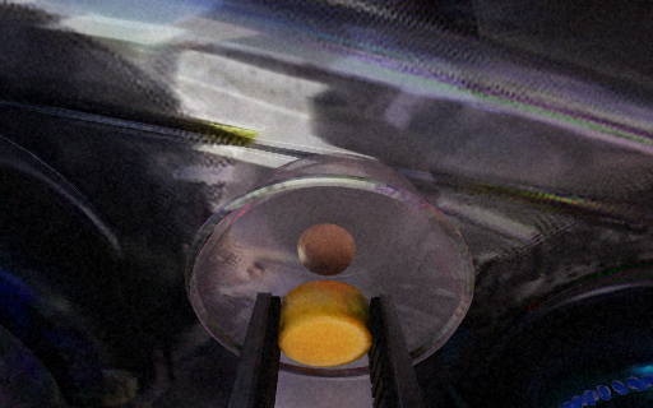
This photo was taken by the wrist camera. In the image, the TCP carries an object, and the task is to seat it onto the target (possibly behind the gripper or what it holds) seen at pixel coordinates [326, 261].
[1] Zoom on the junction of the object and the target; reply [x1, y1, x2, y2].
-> [230, 230, 370, 370]
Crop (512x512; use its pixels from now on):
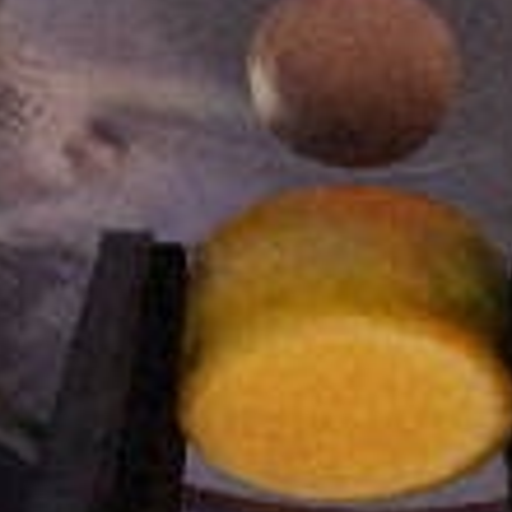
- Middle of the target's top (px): (355, 115)
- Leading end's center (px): (349, 284)
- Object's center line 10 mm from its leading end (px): (346, 376)
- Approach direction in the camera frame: [0.02, -0.54, 0.84]
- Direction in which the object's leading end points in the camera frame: [0.02, -0.58, 0.82]
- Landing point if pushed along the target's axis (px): (353, 160)
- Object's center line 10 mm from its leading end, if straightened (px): (346, 373)
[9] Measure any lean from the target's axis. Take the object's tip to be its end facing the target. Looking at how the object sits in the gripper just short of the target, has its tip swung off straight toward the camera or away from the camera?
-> Its tip has swung 3° toward the camera.
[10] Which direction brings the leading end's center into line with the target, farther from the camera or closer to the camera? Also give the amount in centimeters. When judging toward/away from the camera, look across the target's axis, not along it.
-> Closer, 0.7 cm
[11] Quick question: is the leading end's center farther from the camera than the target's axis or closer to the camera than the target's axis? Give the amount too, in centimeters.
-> Farther, 0.7 cm
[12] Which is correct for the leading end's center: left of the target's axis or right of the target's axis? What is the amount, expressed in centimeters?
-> 0.0 cm
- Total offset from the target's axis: 0.7 cm
